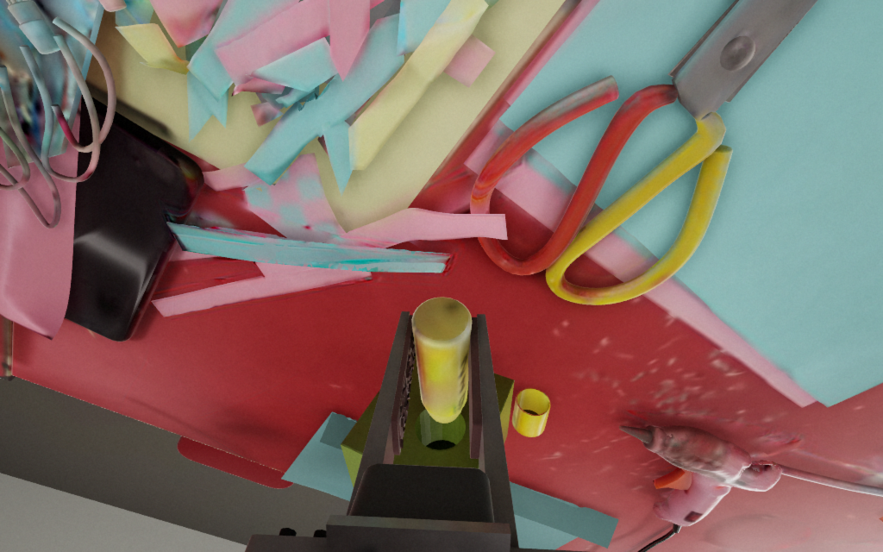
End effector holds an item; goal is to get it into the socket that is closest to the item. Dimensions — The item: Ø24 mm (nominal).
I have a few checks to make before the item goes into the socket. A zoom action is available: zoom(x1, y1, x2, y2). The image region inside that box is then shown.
zoom(330, 260, 580, 510)
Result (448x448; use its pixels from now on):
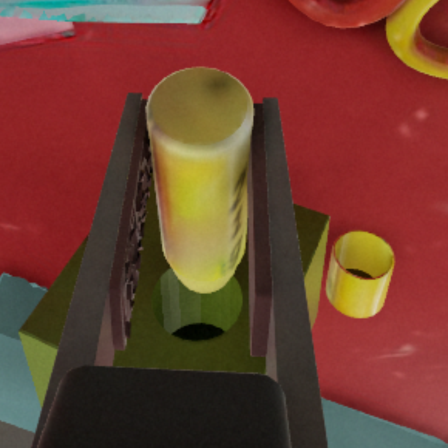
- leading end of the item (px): [204, 265]
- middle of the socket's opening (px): [197, 298]
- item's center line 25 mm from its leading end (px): [203, 227]
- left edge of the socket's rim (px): [151, 300]
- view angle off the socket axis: 33°
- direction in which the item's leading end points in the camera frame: [0.02, 0.67, 0.74]
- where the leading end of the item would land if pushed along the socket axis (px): [205, 285]
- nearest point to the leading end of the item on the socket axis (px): [196, 278]
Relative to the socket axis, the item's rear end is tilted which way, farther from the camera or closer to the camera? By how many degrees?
11° closer
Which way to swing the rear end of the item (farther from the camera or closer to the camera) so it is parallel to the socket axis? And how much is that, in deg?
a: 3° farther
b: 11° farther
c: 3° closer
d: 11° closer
b
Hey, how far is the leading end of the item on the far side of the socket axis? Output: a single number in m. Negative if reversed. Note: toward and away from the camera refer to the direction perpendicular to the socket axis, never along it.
0.0045
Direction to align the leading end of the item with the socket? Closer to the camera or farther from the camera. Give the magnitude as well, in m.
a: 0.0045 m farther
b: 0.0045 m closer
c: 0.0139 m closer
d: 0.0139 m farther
b
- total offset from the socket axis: 0.0052 m
